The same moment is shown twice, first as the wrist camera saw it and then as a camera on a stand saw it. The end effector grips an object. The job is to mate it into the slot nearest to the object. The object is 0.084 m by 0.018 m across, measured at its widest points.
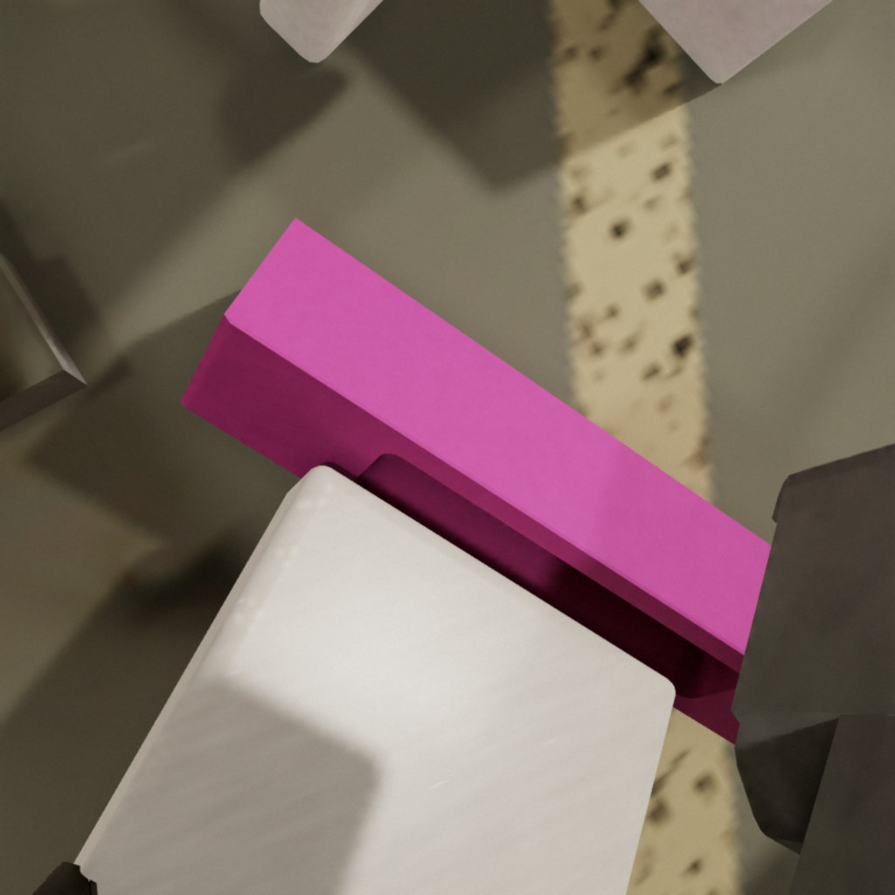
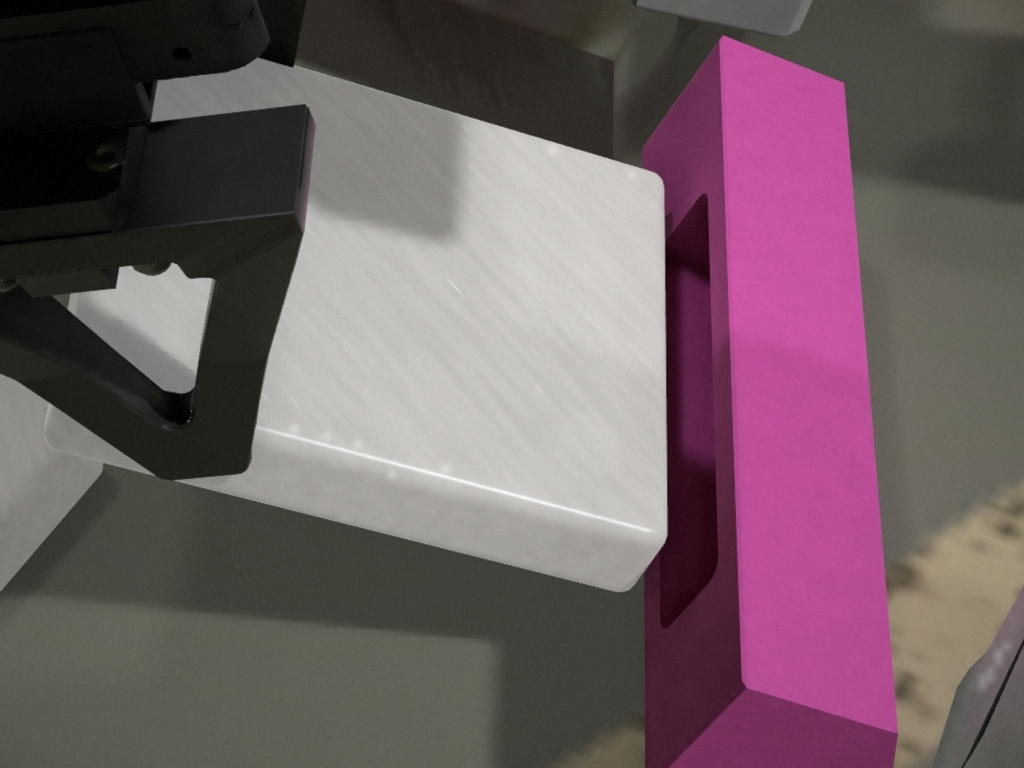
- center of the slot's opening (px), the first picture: (552, 587)
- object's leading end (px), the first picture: (489, 585)
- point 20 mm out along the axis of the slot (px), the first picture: (523, 681)
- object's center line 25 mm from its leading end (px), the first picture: (441, 706)
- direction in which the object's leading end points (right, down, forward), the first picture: [0.37, -0.78, 0.51]
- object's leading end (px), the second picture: (650, 375)
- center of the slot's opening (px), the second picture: (685, 399)
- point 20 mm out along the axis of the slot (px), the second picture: (578, 363)
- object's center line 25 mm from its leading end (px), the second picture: (514, 338)
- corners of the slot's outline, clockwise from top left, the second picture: (707, 185), (718, 572), (660, 636), (656, 253)
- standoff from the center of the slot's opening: 3.0 mm
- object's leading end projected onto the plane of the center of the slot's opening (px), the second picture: (665, 381)
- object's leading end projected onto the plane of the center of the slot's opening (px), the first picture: (494, 572)
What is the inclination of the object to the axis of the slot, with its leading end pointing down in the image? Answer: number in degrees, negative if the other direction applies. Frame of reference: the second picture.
-3
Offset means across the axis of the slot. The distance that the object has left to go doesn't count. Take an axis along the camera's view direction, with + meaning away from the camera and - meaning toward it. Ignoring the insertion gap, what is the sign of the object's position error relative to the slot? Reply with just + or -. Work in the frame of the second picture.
+
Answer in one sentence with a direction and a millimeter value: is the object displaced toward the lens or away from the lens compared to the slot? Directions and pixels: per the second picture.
It is displaced 11.5 mm away from the lens.
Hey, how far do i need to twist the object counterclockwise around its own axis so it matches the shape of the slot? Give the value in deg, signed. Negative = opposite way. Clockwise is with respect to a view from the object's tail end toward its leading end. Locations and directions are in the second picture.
1
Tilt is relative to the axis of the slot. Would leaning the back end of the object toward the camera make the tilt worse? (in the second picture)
No
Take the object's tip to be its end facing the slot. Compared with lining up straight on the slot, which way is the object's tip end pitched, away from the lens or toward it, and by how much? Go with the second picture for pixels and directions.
Toward the lens, 3°
